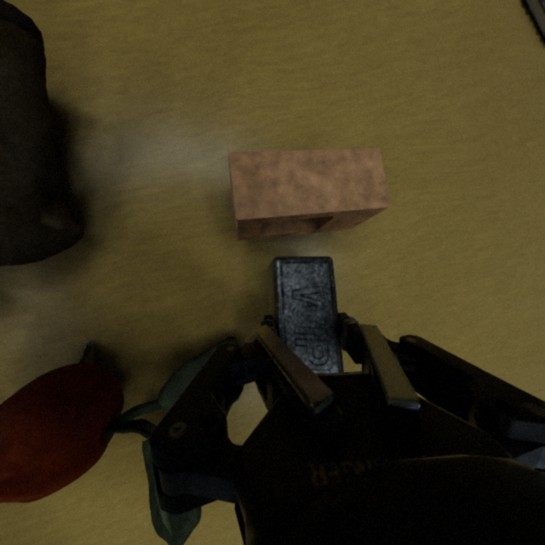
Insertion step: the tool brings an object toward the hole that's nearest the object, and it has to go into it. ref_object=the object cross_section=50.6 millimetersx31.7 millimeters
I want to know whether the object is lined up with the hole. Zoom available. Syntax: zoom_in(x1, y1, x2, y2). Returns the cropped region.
zoom_in(170, 160, 390, 380)
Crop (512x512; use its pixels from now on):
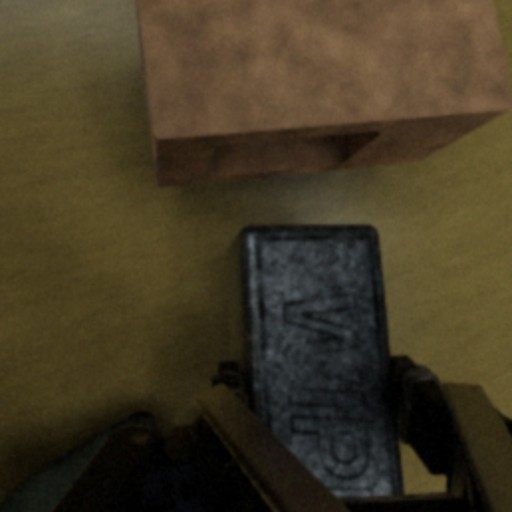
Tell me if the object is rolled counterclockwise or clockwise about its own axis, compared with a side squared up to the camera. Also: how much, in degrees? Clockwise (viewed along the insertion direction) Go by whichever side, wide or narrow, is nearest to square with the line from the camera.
clockwise, 19°
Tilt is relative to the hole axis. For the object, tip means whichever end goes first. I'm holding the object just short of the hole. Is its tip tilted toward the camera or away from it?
Away from the camera.
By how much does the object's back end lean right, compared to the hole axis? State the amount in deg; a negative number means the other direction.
-5
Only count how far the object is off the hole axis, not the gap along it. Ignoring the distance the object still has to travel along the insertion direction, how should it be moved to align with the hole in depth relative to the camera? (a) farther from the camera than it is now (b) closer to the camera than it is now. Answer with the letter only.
b
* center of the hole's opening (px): [287, 156]
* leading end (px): [298, 232]
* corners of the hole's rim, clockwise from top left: [213, 145], [385, 130], [342, 164], [203, 178]
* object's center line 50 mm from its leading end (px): [308, 370]
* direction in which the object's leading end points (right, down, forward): [-0.05, -0.99, 0.15]
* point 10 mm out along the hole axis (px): [291, 185]
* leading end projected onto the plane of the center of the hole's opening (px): [288, 171]
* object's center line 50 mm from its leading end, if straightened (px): [319, 367]
